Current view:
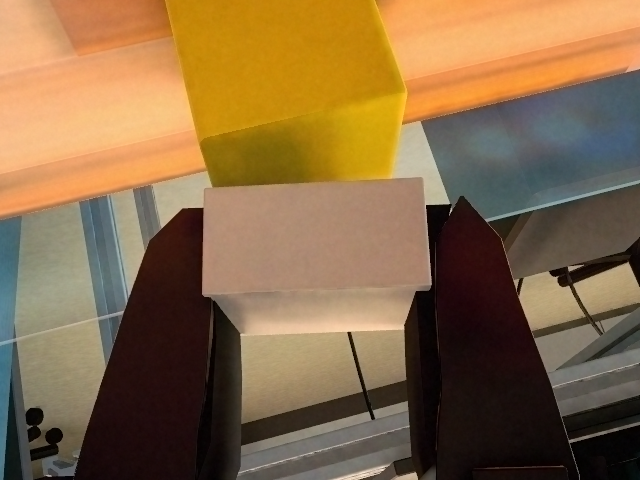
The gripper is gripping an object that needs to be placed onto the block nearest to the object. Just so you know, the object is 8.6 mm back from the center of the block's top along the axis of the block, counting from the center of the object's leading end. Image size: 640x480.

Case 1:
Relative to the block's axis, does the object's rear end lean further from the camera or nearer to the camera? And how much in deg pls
3° further
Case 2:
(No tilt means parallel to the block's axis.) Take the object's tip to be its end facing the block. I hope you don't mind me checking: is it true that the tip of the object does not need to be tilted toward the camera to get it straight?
Yes
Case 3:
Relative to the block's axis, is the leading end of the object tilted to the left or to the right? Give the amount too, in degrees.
14° right
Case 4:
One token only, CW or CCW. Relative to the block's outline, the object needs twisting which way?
CW
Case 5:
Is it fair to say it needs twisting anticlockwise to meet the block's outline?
No
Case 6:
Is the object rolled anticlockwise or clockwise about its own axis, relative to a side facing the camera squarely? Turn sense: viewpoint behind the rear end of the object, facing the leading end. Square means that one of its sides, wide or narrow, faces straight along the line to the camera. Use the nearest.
anticlockwise
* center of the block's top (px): (307, 167)
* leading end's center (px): (319, 218)
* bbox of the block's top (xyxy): [196, 92, 411, 227]
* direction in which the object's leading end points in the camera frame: [-0.03, -0.95, 0.30]
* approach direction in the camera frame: [-0.26, -0.90, 0.36]
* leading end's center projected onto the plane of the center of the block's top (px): (305, 167)
